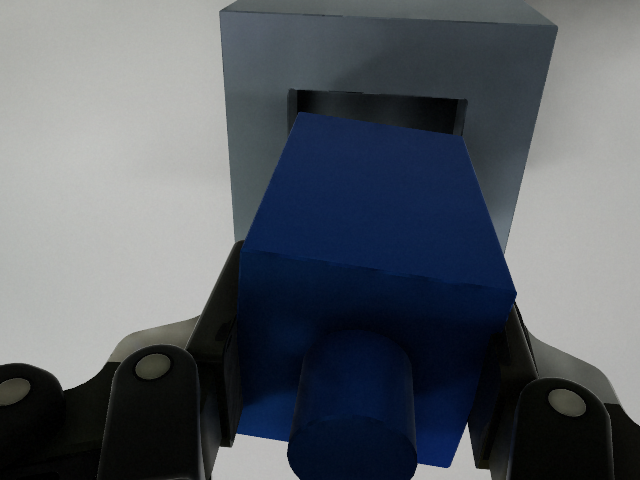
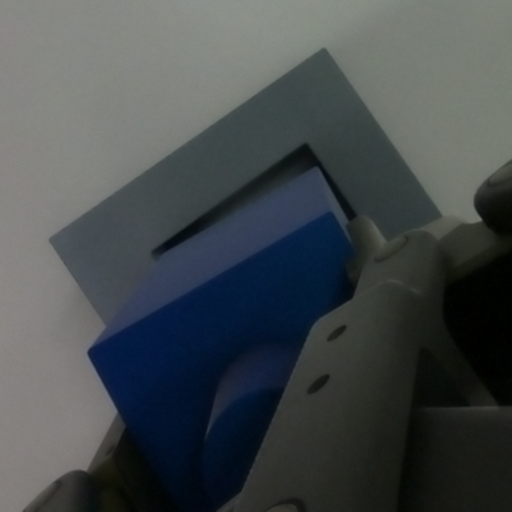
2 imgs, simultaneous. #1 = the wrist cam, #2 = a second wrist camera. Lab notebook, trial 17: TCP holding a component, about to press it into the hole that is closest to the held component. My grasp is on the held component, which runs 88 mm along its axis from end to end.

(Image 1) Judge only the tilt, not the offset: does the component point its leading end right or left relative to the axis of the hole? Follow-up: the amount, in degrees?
left, 1°
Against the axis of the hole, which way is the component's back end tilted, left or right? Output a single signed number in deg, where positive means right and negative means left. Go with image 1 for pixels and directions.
1
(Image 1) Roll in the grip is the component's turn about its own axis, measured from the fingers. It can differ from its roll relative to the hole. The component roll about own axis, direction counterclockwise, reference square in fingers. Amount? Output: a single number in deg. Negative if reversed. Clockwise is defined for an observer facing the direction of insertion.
-6
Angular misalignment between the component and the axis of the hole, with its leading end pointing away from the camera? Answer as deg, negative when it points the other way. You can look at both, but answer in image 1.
0
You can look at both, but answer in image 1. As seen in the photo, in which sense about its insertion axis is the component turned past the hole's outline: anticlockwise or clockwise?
clockwise
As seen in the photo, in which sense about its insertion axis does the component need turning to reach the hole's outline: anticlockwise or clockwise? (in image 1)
anticlockwise
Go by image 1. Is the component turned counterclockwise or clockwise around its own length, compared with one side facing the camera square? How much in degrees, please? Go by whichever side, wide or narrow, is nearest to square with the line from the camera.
clockwise, 6°
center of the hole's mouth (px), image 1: (369, 176)
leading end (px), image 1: (366, 197)
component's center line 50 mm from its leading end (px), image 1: (360, 304)
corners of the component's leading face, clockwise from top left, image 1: (298, 110), (463, 135), (426, 272), (283, 249)
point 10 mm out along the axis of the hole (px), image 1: (368, 190)
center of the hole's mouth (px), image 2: (282, 275)
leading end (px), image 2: (283, 288)
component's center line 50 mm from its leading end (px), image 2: (280, 360)
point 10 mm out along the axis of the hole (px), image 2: (282, 284)
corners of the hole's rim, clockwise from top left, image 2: (148, 252), (306, 141), (415, 298), (258, 414)
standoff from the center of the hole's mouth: 14.4 mm
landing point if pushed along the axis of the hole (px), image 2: (283, 274)
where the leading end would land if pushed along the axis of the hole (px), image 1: (369, 176)
